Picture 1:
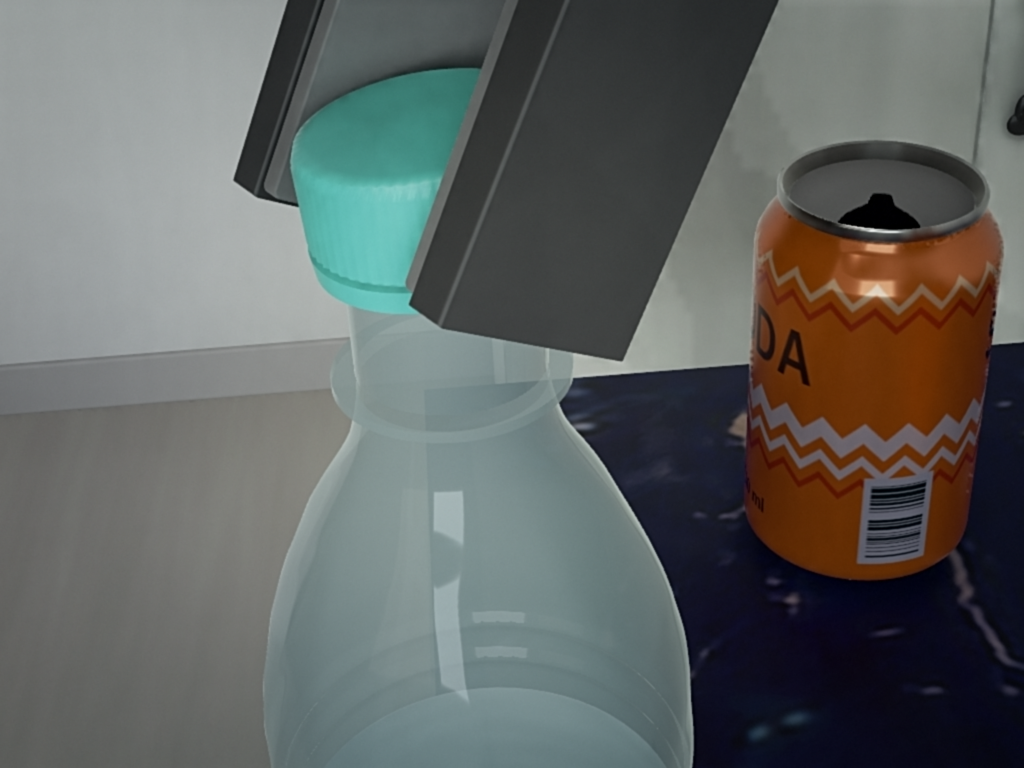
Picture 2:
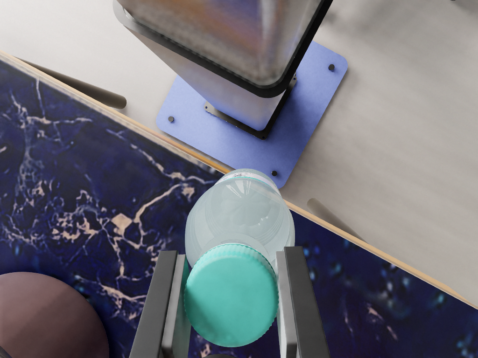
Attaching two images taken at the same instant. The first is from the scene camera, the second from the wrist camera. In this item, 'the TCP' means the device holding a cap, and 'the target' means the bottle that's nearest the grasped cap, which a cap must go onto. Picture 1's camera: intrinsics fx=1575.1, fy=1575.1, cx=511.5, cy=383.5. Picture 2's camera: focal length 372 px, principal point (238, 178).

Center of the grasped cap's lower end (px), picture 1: (444, 241)
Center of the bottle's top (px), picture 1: (451, 360)
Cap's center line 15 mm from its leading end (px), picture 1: (422, 134)
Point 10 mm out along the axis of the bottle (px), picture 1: (446, 294)
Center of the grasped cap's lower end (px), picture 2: (232, 286)
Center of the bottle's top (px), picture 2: (234, 270)
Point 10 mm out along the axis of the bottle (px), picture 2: (232, 278)
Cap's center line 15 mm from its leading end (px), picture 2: (231, 299)
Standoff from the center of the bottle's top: 17 mm
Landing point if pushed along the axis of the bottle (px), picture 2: (235, 271)
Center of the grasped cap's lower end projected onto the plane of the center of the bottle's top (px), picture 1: (453, 357)

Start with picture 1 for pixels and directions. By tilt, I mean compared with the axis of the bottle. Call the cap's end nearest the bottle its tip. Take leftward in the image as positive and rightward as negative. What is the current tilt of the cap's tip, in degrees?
-6°

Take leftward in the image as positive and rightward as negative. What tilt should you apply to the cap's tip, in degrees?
6°

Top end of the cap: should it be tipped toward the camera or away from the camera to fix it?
away

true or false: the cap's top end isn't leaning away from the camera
true

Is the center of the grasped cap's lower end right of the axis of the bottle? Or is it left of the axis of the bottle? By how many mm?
0 mm

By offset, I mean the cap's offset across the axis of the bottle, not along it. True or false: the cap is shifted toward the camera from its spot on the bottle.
False
